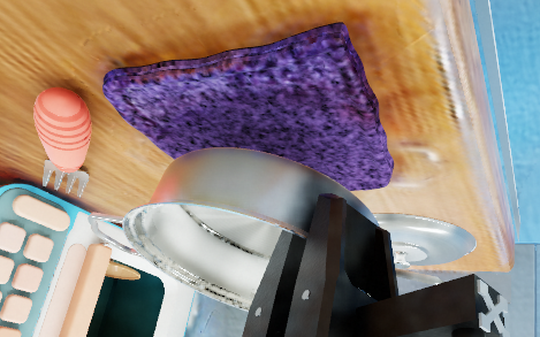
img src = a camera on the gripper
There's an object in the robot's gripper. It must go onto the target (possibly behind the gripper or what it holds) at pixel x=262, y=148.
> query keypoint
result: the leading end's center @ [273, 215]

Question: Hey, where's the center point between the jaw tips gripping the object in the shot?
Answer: [338, 218]

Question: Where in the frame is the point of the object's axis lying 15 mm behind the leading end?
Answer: [262, 246]

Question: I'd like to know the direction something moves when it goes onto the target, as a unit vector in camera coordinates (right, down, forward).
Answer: [0.17, -0.93, 0.32]

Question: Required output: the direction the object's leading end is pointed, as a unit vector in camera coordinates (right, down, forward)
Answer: [0.29, -0.86, 0.43]

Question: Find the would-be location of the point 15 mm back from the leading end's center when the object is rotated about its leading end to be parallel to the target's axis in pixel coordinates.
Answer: [266, 249]

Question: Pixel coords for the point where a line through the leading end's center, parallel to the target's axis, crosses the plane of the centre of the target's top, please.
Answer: [288, 140]

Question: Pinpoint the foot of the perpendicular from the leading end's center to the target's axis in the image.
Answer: [246, 219]

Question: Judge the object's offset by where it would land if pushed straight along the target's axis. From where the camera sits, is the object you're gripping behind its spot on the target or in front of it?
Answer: In front

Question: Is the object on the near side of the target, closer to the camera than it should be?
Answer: Yes

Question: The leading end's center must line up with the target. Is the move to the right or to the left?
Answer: left

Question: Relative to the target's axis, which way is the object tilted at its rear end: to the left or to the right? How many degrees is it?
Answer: 8° left

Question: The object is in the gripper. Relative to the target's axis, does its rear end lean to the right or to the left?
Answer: left

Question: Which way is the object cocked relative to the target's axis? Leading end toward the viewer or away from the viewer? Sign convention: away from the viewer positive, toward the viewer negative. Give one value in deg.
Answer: +6

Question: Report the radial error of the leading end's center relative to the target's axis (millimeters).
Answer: 17
